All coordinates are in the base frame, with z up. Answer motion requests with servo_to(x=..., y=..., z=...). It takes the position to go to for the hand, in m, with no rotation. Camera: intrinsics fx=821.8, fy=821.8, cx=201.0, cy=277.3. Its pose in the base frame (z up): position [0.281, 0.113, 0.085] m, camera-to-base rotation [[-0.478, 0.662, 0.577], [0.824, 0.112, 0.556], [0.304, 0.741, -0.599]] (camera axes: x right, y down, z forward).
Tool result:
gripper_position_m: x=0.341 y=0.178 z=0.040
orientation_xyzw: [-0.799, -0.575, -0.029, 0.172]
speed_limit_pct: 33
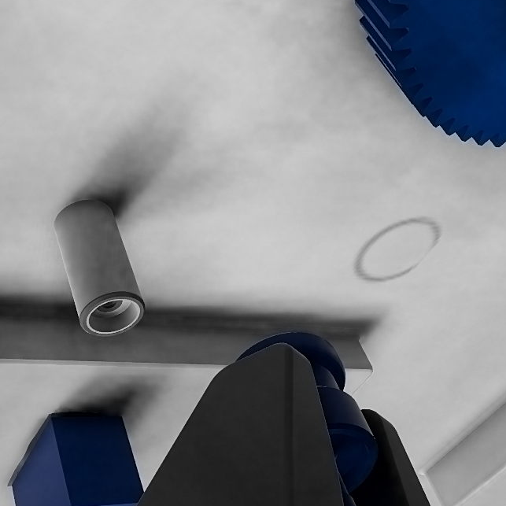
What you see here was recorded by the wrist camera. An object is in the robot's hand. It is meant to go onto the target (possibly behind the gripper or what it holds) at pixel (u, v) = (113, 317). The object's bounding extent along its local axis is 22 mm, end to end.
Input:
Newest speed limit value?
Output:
33%
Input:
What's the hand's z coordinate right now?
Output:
0.040 m
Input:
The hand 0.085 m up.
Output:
servo_to(x=0.341, y=0.178, z=0.125)
